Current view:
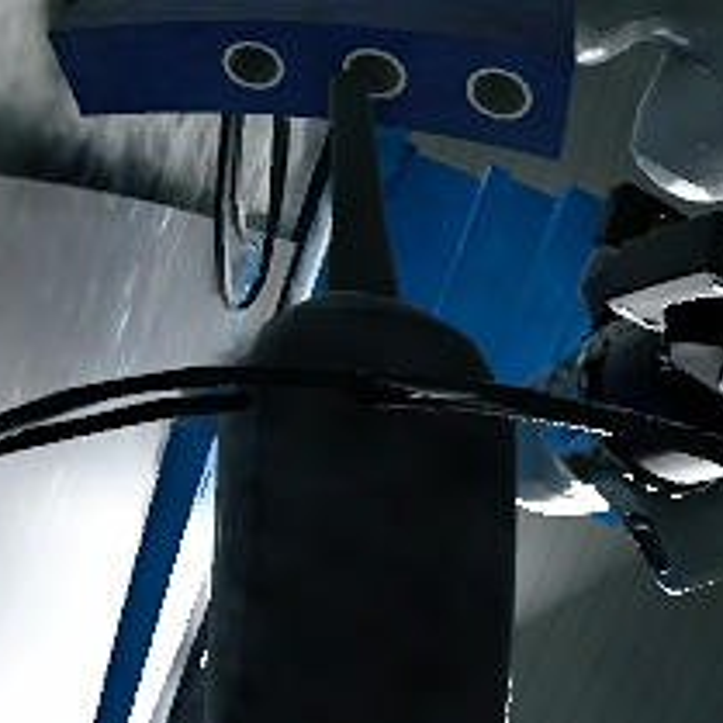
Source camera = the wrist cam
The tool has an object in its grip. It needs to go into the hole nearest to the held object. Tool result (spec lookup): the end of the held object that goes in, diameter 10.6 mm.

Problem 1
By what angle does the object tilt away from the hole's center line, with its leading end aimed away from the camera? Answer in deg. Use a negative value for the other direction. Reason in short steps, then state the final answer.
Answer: Leading end at [348, 79]
50 mm back along its center line: [361, 261]
If it were straight, that would be at [294, 201]
The difference has a component of 44.0 px away from the camera
At about 3.78 px/mm, that's 44.0 / 3.78 = 11.6 mm
Its tail end leans asin(11.6 / 50) = 13° that way, so its leading end points toward the camera
So: -13
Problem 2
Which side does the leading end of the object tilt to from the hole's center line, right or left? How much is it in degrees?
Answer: left, 18°
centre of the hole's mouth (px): [373, 74]
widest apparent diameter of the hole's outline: 55 px
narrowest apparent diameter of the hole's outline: 39 px
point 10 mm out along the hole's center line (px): [365, 93]
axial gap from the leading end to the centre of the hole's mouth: 5.6 mm
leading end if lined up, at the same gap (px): [369, 84]
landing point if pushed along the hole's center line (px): [353, 69]
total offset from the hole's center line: 4.3 mm
